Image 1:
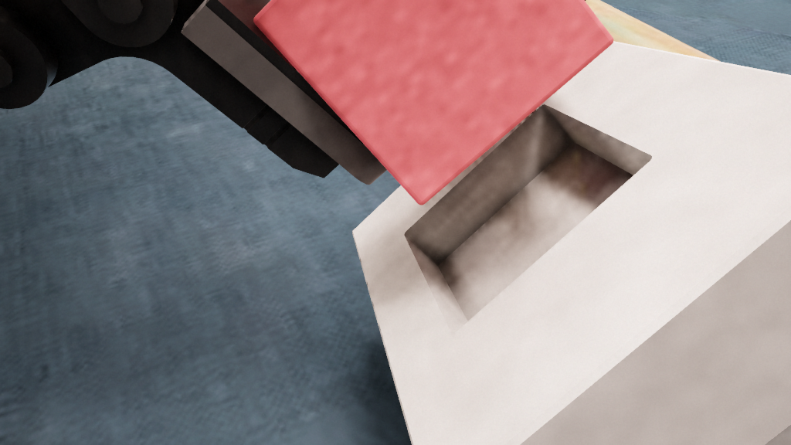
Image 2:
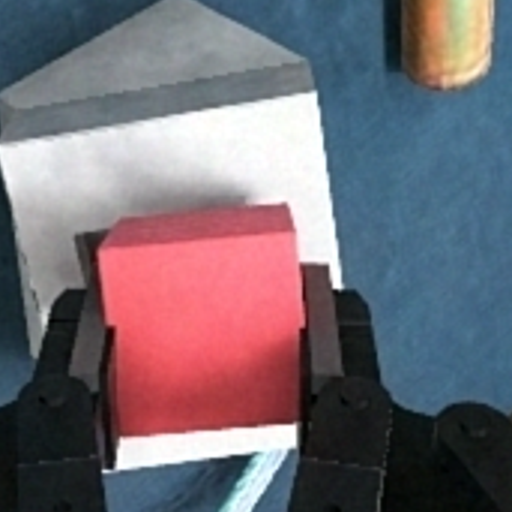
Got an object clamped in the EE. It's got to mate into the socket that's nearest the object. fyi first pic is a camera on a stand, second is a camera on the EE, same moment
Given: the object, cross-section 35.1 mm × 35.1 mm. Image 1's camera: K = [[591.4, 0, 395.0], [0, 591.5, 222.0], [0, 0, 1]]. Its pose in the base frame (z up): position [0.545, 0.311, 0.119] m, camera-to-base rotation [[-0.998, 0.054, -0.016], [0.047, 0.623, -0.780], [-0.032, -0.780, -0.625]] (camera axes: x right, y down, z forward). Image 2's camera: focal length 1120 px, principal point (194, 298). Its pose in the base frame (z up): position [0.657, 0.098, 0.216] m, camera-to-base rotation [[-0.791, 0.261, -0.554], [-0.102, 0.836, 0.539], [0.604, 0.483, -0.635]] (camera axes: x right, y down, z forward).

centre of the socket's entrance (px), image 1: (504, 202)
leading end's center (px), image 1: (497, 116)
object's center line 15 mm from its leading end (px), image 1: (439, 47)
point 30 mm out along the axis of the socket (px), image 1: (385, 74)
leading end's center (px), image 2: (211, 294)
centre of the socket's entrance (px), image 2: (175, 300)
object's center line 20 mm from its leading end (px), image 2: (208, 317)
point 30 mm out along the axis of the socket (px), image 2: (167, 367)
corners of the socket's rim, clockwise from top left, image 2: (72, 234), (246, 207), (273, 363), (109, 386)
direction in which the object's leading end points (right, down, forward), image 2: [0.04, -0.22, 0.97]
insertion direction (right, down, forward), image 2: [0.03, -0.43, 0.90]
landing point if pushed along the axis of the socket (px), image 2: (212, 273)
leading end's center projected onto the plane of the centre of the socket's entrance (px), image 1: (532, 157)

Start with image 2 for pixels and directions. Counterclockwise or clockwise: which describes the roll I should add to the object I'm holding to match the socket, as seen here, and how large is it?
Counterclockwise, 4°.

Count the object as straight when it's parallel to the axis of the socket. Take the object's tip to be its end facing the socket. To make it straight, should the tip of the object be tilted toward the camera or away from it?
The tip should be tilted 13° toward the camera.

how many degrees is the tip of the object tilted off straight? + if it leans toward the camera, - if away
-13°

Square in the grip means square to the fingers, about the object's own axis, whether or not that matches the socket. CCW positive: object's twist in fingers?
+6°

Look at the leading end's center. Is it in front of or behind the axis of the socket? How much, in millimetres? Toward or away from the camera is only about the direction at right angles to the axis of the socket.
in front, 7.2 mm

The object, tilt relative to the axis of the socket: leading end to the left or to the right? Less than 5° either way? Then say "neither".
neither

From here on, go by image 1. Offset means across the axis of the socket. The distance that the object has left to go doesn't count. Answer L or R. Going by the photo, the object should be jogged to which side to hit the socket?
L

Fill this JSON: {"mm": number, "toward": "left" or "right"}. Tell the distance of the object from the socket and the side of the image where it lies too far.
{"mm": 8.7, "toward": "right"}
